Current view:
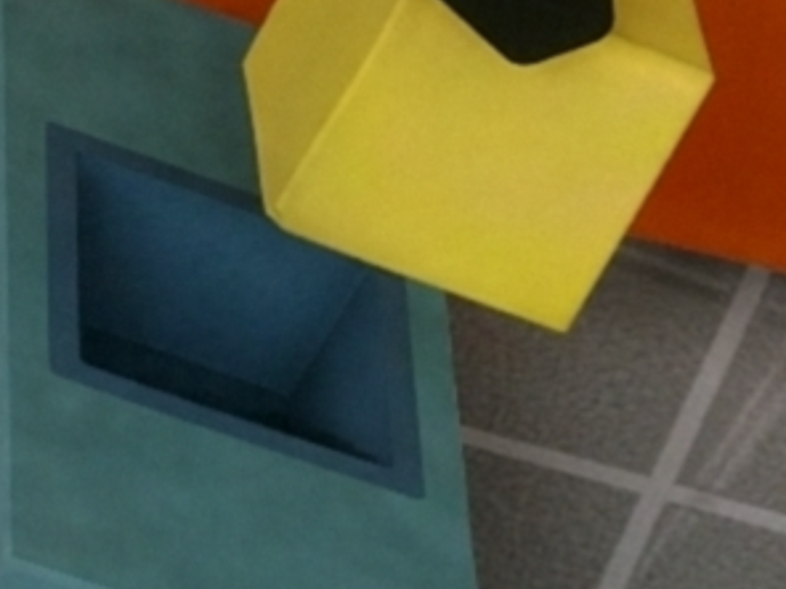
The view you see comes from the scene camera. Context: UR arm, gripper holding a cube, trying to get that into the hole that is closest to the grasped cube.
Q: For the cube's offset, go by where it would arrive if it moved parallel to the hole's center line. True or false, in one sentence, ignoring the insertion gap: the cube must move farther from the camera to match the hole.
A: False, it must not move farther from the camera.
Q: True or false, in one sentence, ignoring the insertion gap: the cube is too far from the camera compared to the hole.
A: True, it is too far from the camera.
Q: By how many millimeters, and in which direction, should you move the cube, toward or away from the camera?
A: 3.3 mm toward the camera
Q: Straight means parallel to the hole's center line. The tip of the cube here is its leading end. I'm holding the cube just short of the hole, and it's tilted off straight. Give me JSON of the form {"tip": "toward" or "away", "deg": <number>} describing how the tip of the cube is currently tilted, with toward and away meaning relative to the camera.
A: {"tip": "toward", "deg": 8}
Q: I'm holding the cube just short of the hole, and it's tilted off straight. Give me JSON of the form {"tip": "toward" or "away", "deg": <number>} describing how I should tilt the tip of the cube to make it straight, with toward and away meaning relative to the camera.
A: {"tip": "away", "deg": 8}
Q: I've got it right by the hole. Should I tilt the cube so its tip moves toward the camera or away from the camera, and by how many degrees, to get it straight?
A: Tip away from the camera, 8°
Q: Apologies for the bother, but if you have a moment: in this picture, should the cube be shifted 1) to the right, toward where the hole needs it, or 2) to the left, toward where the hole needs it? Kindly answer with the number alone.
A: 2
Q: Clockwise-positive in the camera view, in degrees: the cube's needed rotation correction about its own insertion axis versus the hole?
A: -2°
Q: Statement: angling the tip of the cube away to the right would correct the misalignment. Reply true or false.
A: false
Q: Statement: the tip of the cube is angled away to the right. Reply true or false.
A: true
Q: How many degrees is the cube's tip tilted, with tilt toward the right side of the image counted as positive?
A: 3°
